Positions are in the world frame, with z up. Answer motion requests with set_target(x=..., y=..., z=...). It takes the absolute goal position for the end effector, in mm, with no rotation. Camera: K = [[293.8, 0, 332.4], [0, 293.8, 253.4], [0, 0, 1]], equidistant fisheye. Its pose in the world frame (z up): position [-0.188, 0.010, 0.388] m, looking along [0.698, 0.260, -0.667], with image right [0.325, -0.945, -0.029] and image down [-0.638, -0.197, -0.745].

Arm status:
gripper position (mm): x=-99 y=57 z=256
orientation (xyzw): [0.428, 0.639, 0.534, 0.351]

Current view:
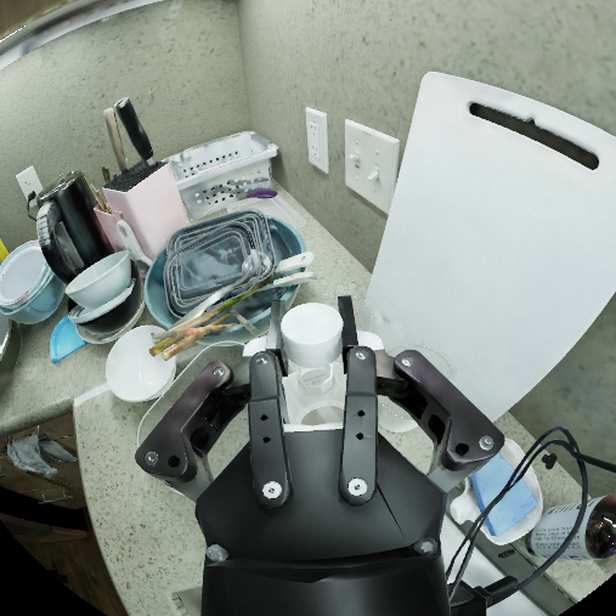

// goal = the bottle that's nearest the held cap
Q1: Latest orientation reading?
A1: [0.428, 0.639, 0.534, 0.351]

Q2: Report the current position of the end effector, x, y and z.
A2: x=-99 y=57 z=256
